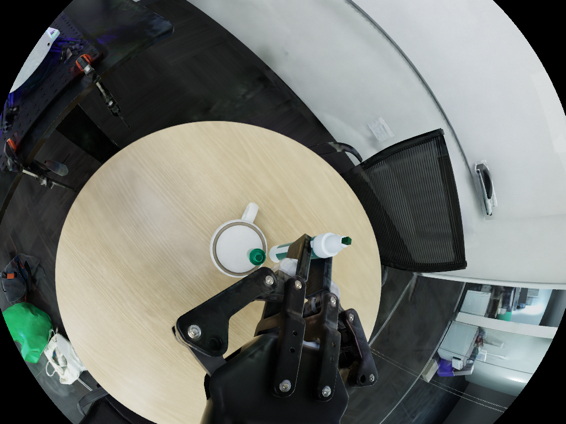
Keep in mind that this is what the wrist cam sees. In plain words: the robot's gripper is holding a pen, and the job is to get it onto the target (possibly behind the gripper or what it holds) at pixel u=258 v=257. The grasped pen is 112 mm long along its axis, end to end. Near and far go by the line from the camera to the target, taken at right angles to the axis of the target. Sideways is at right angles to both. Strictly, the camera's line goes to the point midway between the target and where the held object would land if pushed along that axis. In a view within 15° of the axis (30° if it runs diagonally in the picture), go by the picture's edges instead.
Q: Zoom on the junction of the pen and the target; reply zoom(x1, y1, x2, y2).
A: zoom(230, 200, 330, 300)
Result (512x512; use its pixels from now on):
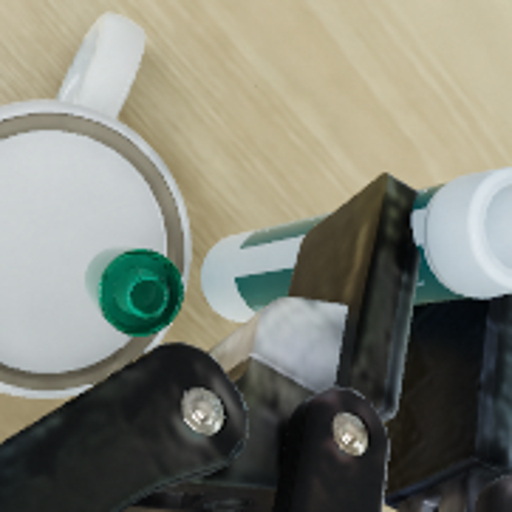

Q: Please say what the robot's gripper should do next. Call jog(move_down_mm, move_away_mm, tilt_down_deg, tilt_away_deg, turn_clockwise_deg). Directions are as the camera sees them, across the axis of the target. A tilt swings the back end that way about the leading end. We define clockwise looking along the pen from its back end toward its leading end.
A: jog(11.0, -15.6, 11, 1, 0)

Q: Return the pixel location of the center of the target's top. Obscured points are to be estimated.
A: [148, 296]

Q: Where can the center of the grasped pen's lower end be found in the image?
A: [241, 278]

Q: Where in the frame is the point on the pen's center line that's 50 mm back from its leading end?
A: [359, 258]

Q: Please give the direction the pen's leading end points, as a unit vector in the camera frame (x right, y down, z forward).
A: [-0.41, 0.25, 0.88]

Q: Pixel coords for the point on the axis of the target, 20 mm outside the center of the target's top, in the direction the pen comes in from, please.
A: [175, 311]

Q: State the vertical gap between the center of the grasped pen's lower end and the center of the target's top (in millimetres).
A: 4.6 mm

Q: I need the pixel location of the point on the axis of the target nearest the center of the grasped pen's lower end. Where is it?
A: [153, 299]

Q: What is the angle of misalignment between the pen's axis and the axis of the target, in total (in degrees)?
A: 10.7 deg
